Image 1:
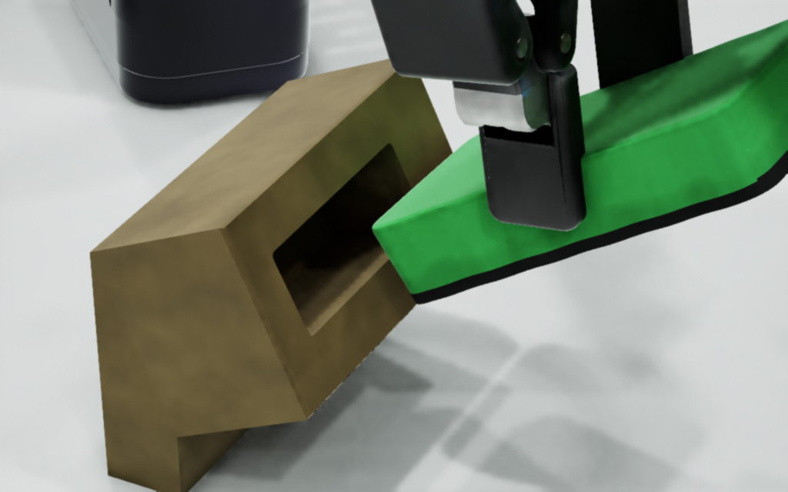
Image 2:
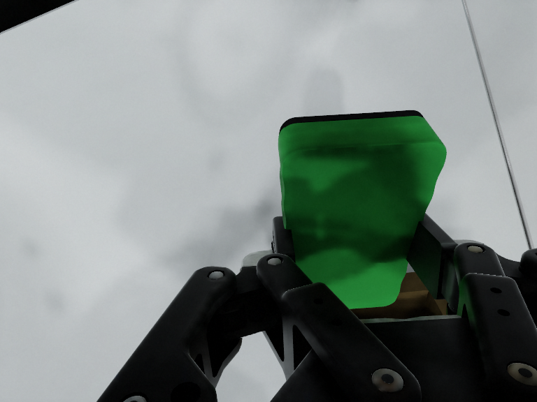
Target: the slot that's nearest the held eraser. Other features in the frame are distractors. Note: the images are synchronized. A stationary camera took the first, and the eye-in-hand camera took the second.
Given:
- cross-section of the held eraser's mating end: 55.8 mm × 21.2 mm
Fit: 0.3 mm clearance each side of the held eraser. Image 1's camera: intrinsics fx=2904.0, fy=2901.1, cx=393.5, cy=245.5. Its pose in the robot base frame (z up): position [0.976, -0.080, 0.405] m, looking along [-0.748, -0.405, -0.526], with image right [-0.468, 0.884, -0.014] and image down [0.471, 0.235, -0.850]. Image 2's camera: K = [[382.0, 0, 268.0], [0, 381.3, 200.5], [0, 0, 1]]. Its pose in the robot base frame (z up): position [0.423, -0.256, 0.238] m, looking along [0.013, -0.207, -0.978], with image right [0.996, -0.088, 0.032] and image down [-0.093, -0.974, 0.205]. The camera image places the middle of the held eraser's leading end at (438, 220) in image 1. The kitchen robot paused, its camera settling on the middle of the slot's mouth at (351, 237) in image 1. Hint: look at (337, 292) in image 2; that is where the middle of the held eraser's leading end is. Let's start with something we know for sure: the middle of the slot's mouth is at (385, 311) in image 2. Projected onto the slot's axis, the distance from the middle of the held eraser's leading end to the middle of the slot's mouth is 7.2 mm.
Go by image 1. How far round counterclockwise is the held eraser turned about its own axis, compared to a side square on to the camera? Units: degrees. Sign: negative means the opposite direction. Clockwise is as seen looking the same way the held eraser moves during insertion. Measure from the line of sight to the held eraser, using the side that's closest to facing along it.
15

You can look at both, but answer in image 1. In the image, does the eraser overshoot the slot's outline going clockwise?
Yes.

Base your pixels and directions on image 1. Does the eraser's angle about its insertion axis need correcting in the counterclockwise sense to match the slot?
Yes.

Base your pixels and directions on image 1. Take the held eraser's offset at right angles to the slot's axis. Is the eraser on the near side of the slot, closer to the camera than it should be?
No

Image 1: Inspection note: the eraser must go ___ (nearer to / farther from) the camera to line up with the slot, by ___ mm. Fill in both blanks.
Nearer to, 25 mm

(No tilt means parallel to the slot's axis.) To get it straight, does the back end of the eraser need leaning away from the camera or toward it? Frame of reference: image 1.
Away from the camera

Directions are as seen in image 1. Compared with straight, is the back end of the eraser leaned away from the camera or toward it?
Toward the camera

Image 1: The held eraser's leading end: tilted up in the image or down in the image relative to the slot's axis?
down
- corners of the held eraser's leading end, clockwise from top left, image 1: (366, 228), (466, 138), (507, 213), (409, 306)
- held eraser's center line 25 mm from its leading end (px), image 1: (519, 193)
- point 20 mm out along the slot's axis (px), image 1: (421, 225)
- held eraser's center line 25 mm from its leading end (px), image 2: (341, 264)
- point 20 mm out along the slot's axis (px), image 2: (389, 285)
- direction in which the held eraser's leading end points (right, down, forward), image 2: [0.05, 0.72, 0.70]
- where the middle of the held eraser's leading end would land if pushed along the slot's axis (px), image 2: (336, 301)
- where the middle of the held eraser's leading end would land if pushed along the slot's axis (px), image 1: (413, 225)
